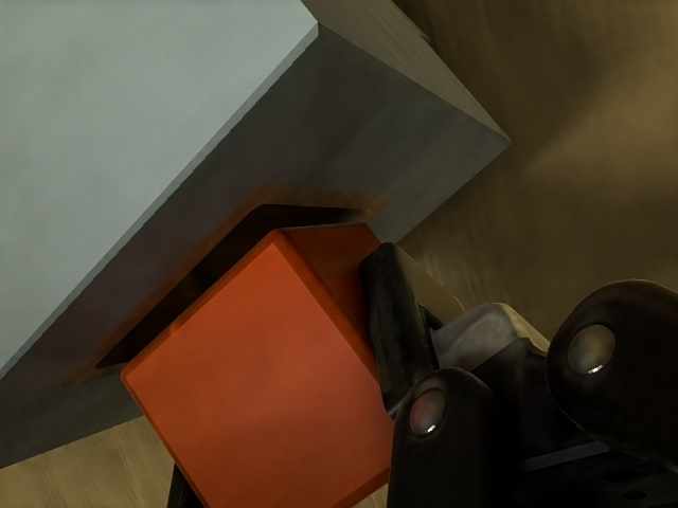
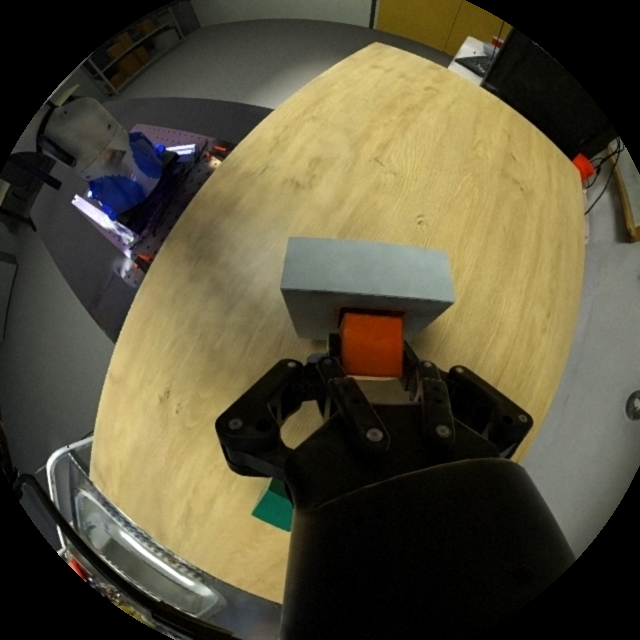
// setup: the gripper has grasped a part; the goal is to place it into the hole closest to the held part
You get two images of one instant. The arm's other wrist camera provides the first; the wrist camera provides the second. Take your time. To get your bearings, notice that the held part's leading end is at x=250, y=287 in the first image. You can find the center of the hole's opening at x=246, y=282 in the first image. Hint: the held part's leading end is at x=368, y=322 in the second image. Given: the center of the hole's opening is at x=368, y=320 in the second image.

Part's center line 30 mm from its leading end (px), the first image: x=348, y=423
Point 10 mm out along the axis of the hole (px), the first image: x=276, y=326
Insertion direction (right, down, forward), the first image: [-0.58, -0.78, 0.24]
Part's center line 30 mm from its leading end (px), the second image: x=366, y=364
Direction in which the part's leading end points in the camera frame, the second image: [0.09, -0.96, 0.28]
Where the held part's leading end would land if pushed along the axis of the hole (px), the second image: x=368, y=320
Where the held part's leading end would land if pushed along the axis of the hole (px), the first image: x=247, y=281
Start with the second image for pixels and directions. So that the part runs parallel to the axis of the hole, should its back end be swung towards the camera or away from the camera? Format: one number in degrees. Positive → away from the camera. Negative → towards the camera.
-4
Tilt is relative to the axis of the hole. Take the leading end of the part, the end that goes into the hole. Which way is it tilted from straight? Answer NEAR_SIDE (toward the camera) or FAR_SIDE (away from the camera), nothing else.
NEAR_SIDE
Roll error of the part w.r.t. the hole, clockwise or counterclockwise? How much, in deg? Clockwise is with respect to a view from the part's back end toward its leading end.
Clockwise, 2°
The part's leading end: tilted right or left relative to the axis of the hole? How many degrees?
Right, 1°
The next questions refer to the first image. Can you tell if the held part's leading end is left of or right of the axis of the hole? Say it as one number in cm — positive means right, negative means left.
0.0
